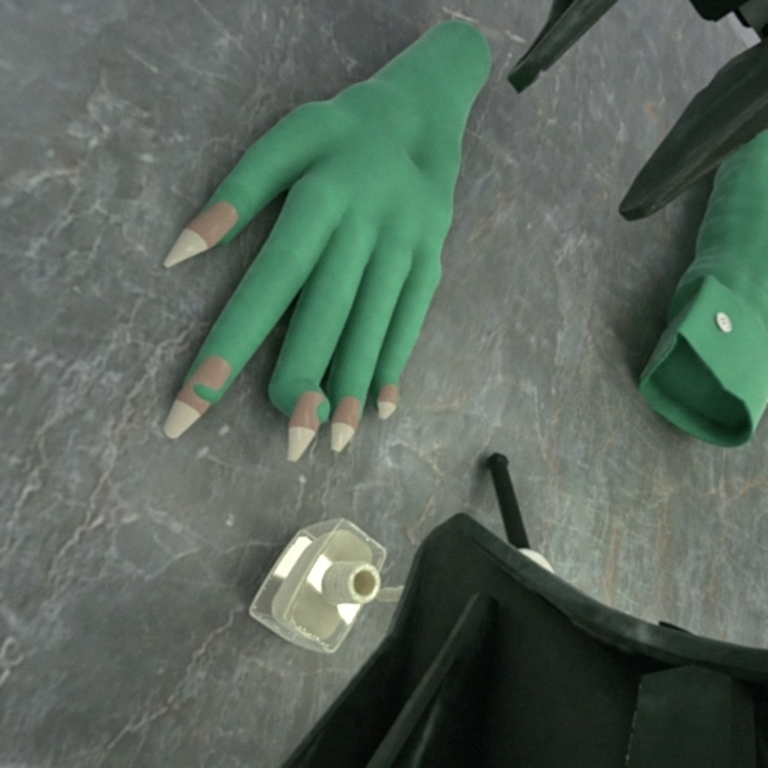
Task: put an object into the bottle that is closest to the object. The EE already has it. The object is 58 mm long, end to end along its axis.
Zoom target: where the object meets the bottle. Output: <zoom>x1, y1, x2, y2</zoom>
<zoom>330, 550, 430, 650</zoom>
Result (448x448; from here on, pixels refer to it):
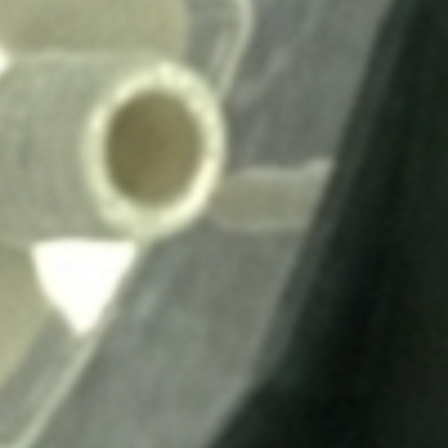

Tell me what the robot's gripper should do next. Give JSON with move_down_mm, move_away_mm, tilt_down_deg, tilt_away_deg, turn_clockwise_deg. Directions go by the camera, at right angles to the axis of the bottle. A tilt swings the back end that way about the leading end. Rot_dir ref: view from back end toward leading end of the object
{"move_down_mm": -3.1, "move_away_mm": -0.2, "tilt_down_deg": 1, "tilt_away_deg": 3, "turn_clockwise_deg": 0}
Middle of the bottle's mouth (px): (153, 147)
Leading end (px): (220, 200)
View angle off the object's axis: 30 degrees
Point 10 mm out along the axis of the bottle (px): (243, 145)
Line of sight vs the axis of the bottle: 32 degrees
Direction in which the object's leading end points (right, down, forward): [-0.51, 0.29, 0.81]
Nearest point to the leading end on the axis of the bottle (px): (217, 146)
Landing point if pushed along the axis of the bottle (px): (156, 199)
